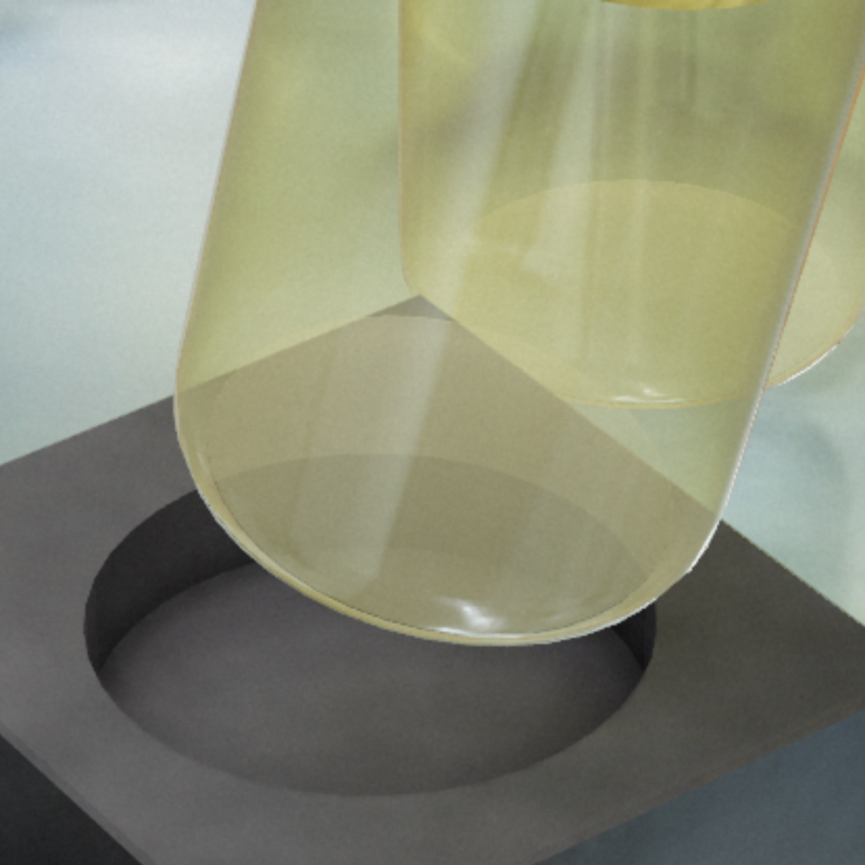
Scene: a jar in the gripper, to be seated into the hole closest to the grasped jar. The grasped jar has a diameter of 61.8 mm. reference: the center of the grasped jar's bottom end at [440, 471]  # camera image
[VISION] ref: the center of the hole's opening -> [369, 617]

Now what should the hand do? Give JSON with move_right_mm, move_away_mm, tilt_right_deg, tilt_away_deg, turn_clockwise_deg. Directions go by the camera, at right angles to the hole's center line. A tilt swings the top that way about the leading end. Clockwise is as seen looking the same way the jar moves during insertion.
{"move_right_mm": -7.8, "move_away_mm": -9.7, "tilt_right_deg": -11, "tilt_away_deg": 6, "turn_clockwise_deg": 0}
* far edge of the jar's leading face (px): [444, 304]
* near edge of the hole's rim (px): [368, 796]
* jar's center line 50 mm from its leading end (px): [536, 113]
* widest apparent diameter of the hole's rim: 572 px
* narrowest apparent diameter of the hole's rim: 341 px
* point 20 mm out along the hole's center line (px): [368, 468]
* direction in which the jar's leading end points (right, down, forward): [-0.17, 0.71, 0.68]
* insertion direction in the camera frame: [0.02, 0.80, 0.60]
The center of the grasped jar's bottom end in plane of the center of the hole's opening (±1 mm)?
no
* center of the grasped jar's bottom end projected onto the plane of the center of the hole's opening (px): [440, 565]
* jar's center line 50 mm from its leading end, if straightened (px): [442, 78]
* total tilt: 12.7 degrees
